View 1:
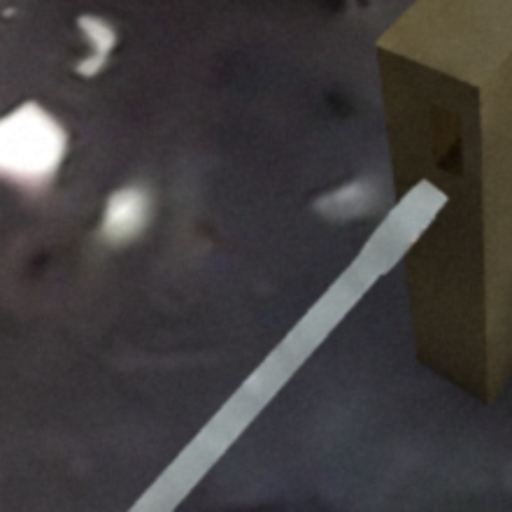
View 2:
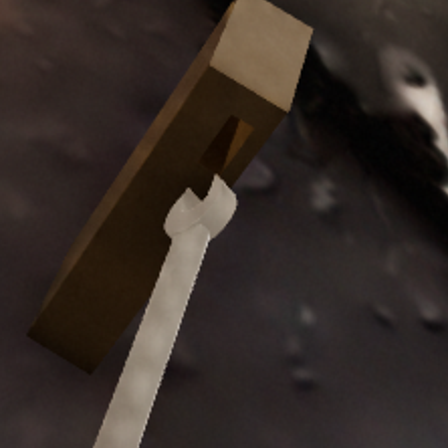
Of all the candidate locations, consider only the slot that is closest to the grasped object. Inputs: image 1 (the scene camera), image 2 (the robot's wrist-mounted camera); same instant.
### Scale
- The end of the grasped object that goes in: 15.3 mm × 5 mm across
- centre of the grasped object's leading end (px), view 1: (429, 197)
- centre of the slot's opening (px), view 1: (446, 141)
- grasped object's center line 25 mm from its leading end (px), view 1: (334, 304)
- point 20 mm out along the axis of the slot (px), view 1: (372, 224)
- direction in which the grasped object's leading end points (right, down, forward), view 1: [0.68, -0.63, 0.37]
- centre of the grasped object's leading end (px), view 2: (209, 188)
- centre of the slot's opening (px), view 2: (225, 145)
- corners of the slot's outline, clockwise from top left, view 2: (231, 114), (254, 128), (219, 175), (197, 162)
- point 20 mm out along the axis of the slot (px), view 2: (202, 208)
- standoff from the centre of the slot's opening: 7.2 mm
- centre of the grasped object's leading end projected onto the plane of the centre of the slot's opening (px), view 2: (217, 166)
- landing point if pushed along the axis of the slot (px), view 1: (454, 169)
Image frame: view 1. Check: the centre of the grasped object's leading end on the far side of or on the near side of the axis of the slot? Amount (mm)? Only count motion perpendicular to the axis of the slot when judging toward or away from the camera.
5.0 mm to the far side
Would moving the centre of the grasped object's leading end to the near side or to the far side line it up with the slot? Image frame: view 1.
near side
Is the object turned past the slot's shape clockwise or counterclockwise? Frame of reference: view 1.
clockwise
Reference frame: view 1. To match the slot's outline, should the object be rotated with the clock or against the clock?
against
